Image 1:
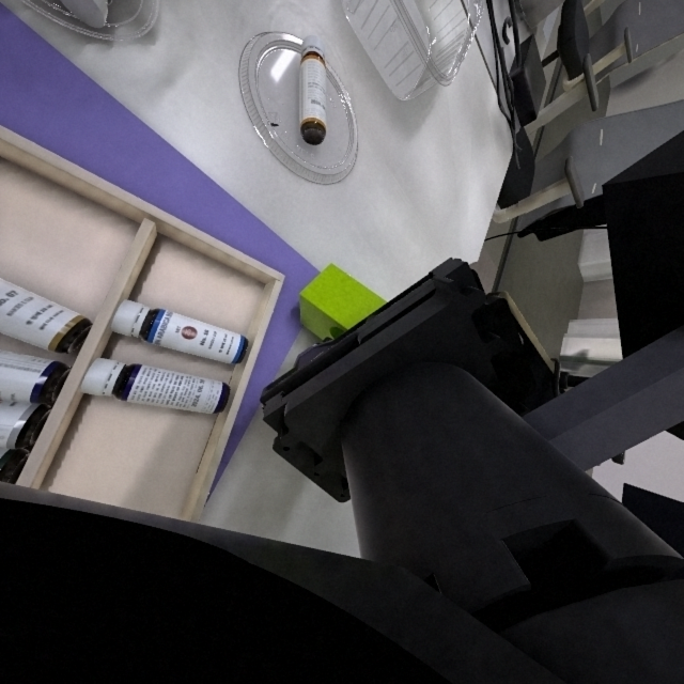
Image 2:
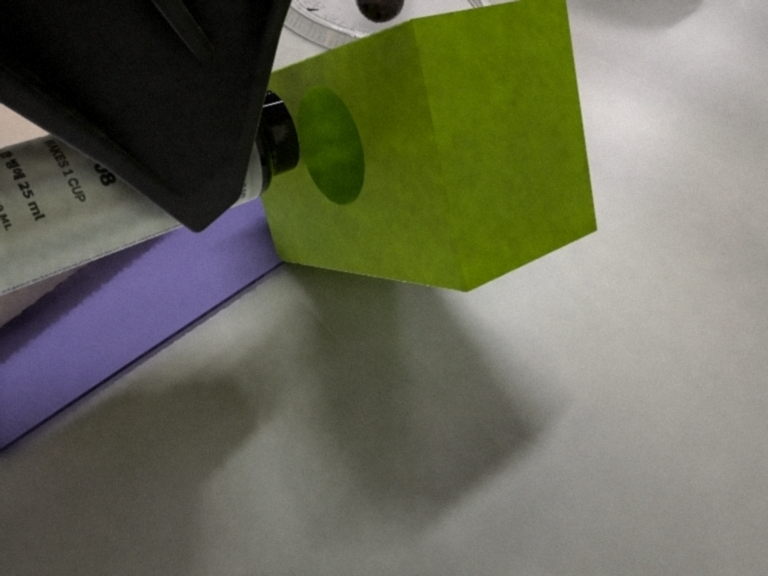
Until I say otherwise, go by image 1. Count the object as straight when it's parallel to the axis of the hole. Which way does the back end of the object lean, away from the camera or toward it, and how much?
Away from the camera, 4 degrees.
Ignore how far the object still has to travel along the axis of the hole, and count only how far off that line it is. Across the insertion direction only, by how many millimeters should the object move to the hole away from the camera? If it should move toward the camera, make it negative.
+6.2 mm
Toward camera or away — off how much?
6.2 mm toward the camera.
